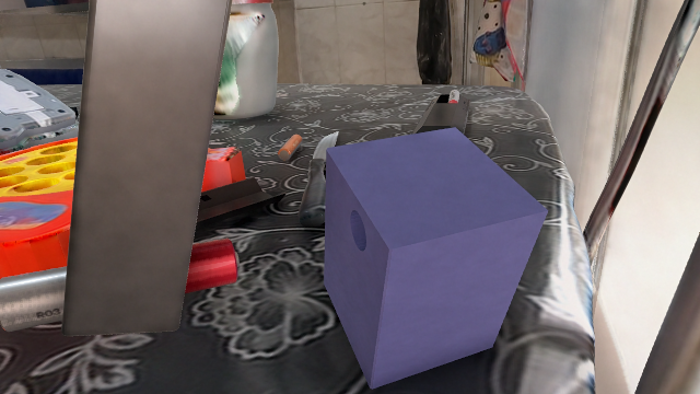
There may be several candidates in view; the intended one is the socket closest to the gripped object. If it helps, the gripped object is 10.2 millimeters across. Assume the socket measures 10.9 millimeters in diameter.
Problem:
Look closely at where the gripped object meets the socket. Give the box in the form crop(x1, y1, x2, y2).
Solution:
crop(170, 90, 430, 350)
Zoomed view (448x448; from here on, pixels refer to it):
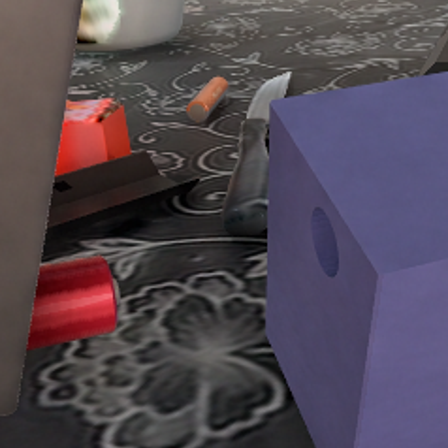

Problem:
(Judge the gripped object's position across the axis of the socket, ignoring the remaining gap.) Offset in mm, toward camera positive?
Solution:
4.8 mm

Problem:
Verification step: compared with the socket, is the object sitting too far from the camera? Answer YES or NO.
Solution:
NO

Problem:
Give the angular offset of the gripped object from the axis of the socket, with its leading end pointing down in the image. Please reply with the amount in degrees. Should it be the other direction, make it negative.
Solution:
2

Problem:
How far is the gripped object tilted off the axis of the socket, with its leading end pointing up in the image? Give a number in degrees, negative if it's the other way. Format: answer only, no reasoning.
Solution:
-2

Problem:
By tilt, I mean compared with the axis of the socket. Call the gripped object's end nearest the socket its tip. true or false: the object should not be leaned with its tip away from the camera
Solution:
true

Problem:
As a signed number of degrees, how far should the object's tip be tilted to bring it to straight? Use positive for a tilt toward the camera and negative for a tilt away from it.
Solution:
+6°

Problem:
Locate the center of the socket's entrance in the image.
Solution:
(324, 242)

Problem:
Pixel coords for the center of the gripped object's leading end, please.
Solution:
(117, 291)

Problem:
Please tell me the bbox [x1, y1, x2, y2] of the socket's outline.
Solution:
[311, 207, 338, 277]

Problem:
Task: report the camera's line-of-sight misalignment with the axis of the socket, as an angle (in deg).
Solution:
72

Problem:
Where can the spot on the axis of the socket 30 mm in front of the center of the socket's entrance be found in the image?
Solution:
(124, 287)

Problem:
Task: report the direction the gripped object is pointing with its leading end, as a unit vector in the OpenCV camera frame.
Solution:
[0.90, -0.14, 0.41]

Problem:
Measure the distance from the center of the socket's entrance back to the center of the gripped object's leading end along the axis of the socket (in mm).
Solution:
31.3

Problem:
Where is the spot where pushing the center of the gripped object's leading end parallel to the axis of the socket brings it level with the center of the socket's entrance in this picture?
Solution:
(335, 241)

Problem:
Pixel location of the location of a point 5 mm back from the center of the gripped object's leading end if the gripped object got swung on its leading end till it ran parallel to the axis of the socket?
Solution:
(78, 300)

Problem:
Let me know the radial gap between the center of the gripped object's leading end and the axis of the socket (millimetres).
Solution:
4.8

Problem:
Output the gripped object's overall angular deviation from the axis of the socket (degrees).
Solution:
6
